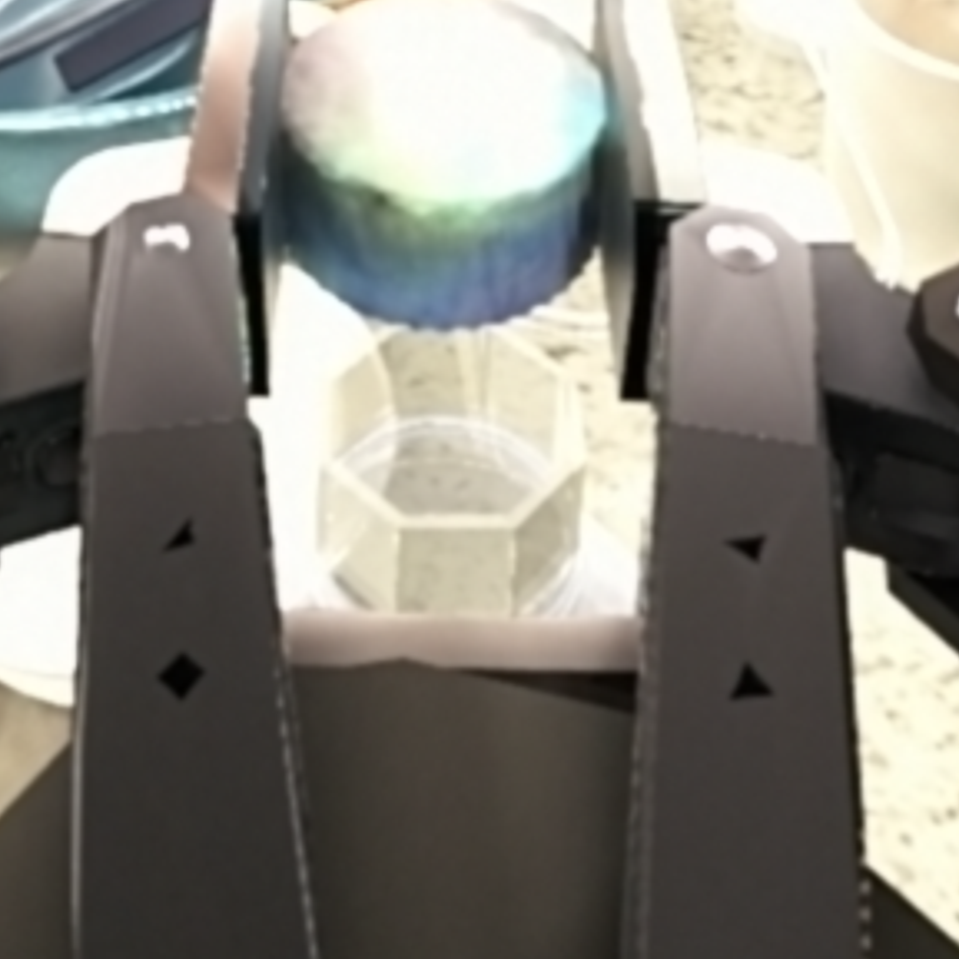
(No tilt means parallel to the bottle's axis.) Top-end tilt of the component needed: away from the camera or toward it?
The top end needs tilting 4° away from the camera.
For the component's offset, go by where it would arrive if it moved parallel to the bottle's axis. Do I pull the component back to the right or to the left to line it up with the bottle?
right
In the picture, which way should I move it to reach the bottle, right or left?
right
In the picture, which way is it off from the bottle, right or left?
left
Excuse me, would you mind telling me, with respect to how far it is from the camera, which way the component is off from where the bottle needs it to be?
Too far from the camera
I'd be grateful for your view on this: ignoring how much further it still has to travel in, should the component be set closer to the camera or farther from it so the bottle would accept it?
closer
